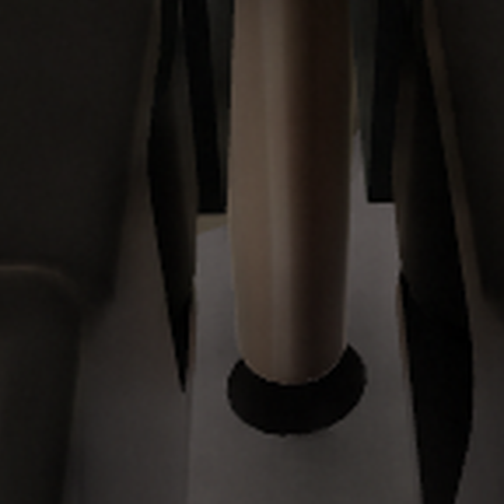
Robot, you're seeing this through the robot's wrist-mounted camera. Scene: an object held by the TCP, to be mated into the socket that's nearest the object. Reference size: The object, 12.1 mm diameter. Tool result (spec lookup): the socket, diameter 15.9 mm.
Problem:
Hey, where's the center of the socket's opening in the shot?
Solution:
x=296, y=381
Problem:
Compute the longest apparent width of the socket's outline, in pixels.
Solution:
140 px
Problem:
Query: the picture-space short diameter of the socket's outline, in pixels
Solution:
102 px
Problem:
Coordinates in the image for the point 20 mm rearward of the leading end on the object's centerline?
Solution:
x=289, y=212
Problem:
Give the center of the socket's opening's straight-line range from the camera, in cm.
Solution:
12.7 cm
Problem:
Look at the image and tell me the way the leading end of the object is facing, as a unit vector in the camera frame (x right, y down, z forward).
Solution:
[0.01, 0.72, 0.69]
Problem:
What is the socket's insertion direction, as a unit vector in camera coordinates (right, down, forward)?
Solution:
[0.13, 0.75, 0.65]
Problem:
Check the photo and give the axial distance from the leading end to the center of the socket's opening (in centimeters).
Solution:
0.42 cm
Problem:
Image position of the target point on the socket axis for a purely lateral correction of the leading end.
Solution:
x=291, y=356
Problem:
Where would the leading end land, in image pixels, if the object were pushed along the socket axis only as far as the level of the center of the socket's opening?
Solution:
x=296, y=371
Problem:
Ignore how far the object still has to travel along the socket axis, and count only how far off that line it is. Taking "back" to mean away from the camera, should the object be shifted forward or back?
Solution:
forward
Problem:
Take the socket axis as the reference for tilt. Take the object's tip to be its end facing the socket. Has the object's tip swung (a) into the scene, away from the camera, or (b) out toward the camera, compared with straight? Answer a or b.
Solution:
a
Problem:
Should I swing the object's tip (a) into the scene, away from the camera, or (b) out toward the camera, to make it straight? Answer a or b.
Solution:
b
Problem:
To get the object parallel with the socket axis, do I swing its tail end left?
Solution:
Yes
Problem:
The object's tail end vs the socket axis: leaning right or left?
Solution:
Right
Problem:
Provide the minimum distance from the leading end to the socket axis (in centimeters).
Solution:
0.16 cm
